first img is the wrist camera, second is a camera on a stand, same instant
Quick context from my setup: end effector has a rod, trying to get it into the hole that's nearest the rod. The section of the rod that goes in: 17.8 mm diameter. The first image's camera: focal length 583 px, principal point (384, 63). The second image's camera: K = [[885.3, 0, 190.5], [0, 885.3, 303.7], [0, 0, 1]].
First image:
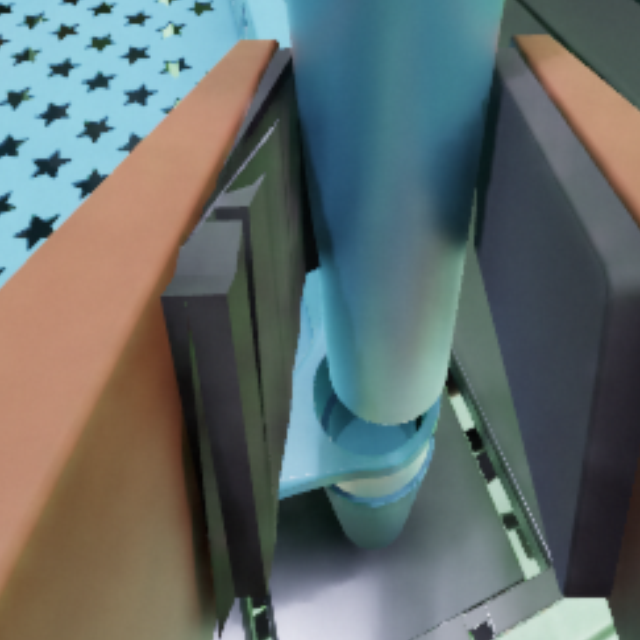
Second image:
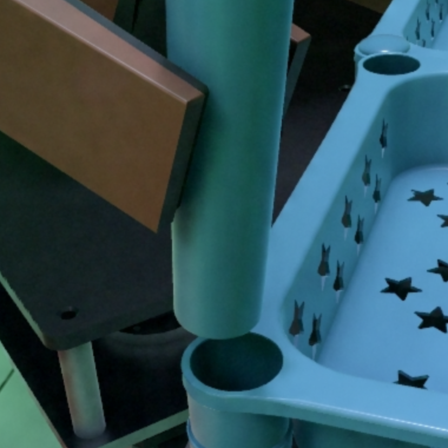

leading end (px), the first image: (388, 366)
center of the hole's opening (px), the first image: (371, 387)
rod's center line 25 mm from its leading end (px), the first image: (389, 258)
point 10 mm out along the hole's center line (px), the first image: (371, 360)
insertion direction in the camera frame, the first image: [-0.01, 0.77, 0.64]
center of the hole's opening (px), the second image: (236, 359)
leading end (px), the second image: (217, 313)
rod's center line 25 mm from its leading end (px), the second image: (221, 208)
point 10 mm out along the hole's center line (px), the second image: (234, 321)
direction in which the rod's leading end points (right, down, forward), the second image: [-0.01, 0.77, 0.64]
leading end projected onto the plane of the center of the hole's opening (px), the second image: (221, 362)
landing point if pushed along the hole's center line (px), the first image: (387, 400)

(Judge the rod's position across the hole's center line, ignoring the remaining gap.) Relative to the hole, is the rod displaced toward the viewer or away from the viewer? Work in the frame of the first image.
Toward the viewer

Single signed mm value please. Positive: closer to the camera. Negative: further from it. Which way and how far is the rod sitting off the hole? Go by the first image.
1.9

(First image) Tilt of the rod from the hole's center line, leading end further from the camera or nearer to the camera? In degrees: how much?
nearer, 5.8°

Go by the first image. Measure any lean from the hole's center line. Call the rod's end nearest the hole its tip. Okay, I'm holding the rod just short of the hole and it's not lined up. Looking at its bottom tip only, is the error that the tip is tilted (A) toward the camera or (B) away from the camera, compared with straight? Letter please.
A

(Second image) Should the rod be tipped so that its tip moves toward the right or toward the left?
Its tip should move toward the right.

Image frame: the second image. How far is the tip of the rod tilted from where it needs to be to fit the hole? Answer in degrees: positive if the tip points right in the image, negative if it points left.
-4.6°
